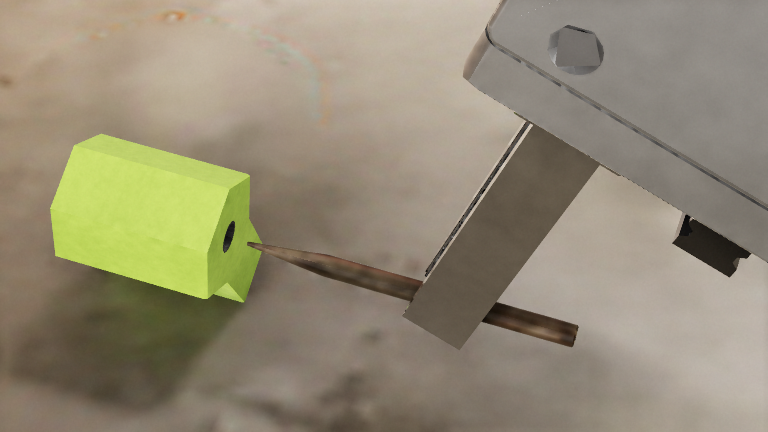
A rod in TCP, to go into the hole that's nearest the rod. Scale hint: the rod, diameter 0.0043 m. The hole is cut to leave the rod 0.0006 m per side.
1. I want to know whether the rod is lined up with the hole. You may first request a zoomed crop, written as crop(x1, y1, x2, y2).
crop(180, 160, 410, 390)
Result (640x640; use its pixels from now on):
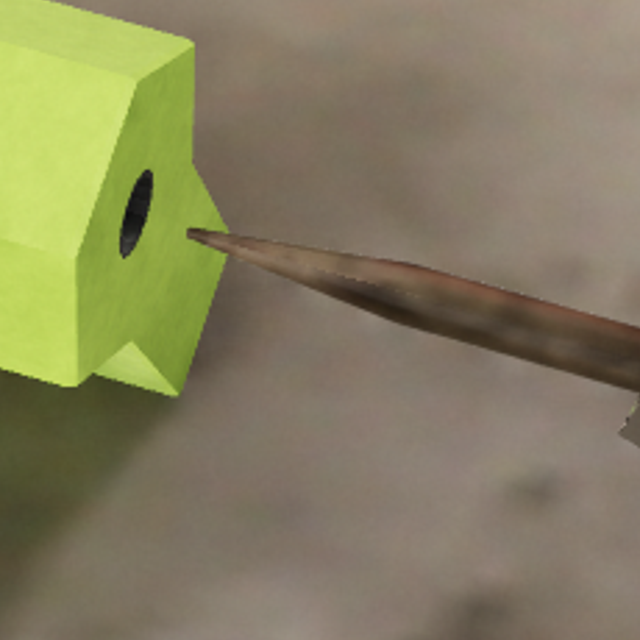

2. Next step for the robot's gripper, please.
Move the rod 2.9 mm to the far side. Then slide it straight in.
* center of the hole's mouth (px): [136, 213]
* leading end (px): [188, 232]
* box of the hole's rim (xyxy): [121, 174, 150, 251]
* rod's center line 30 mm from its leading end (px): [600, 349]
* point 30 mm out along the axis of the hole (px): [543, 328]
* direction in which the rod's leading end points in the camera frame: [-0.95, -0.26, 0.17]
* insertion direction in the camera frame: [-0.95, -0.26, 0.16]
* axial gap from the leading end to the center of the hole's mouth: 4.7 mm
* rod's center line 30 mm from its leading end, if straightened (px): [601, 349]
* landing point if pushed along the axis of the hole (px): [125, 214]
